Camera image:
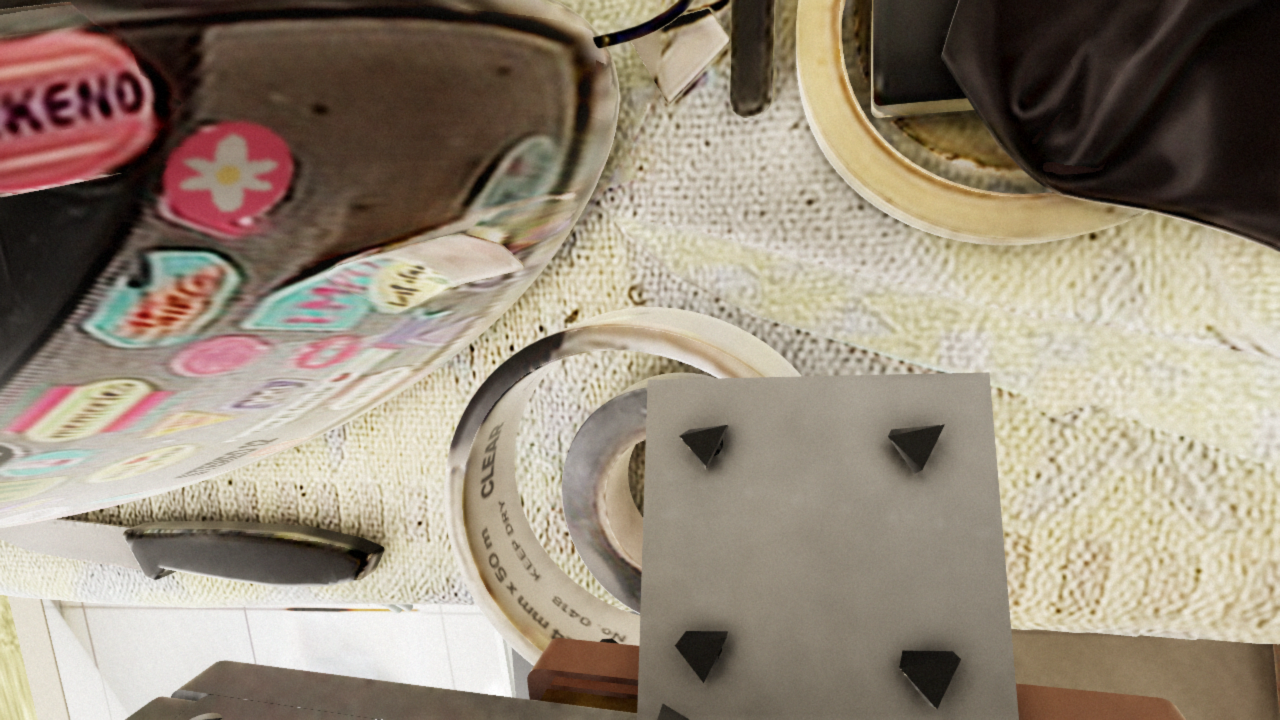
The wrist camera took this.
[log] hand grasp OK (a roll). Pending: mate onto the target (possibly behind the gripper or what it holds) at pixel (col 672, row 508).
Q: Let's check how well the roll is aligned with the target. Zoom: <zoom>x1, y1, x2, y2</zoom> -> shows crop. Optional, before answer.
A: <zoom>400, 130, 990, 720</zoom>
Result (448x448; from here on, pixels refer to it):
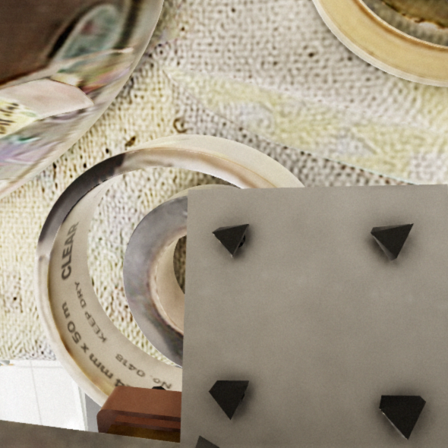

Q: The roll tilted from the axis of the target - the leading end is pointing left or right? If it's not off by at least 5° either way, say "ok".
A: ok

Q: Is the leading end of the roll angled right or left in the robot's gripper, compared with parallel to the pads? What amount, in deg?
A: left, 0.3°

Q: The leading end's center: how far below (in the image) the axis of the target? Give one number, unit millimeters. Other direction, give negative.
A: -13

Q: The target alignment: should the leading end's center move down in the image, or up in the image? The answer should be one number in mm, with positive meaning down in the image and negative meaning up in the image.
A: +13

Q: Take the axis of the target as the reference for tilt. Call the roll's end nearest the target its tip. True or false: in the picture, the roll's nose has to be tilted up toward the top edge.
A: False

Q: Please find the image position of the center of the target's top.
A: (206, 287)

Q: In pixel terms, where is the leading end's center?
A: (194, 264)

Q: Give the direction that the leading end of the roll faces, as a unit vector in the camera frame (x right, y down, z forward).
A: [0.27, -0.18, 0.95]

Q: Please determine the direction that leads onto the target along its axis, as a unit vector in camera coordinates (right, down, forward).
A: [0.28, -0.13, 0.95]

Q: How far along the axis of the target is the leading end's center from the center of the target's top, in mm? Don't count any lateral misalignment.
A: 12 mm

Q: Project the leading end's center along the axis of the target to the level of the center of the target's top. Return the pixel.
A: (203, 254)
